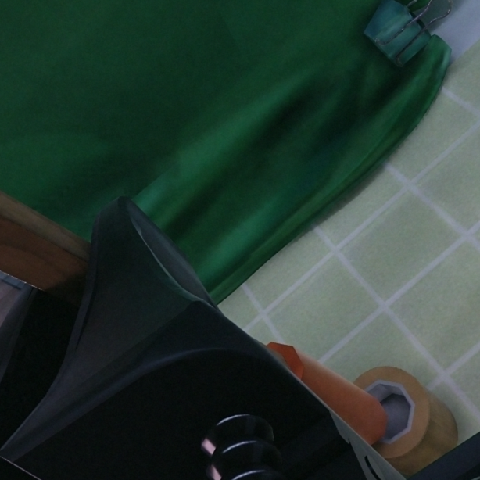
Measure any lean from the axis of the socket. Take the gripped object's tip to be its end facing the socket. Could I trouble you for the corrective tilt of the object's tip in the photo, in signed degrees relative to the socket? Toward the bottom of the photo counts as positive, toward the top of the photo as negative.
+4°
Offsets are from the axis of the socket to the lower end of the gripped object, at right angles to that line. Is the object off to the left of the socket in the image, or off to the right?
It's off to the left.
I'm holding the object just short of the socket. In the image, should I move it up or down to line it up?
up
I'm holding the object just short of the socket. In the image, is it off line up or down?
down
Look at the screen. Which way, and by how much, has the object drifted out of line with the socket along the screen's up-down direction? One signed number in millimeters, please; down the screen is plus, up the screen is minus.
+3.2 mm
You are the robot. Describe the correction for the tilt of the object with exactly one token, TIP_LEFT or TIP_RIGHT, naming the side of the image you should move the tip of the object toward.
TIP_RIGHT
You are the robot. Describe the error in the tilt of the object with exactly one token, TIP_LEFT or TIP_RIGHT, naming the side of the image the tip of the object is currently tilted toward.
TIP_LEFT
